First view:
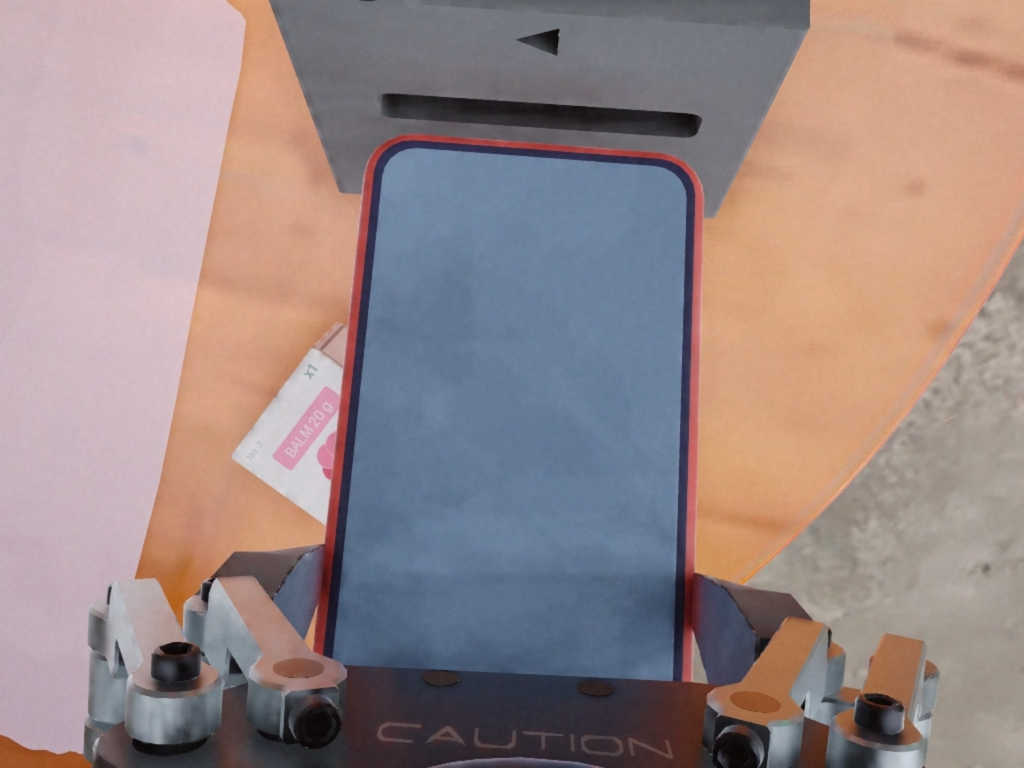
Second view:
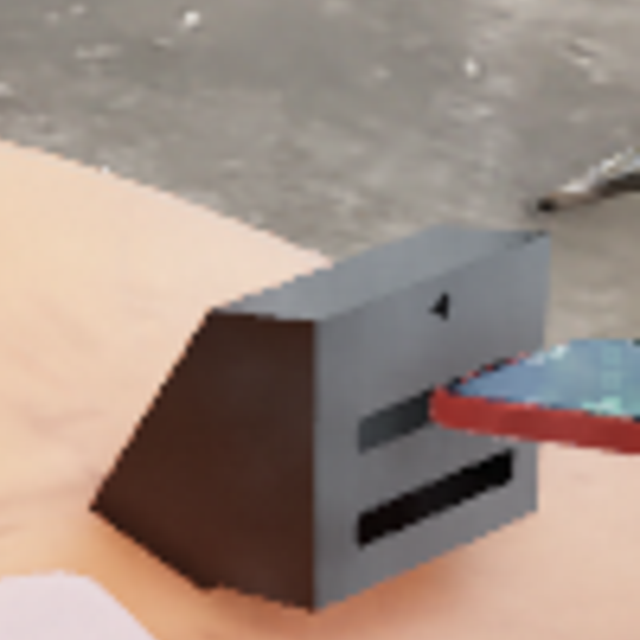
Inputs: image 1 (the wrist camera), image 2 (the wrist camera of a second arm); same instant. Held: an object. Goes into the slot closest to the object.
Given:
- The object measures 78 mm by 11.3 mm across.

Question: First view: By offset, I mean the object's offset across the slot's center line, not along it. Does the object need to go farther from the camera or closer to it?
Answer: Farther from the camera, by 11 mm.
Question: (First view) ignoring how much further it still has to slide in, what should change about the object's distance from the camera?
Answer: make it farther
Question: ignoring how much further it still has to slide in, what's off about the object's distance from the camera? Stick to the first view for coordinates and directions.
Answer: it's too close
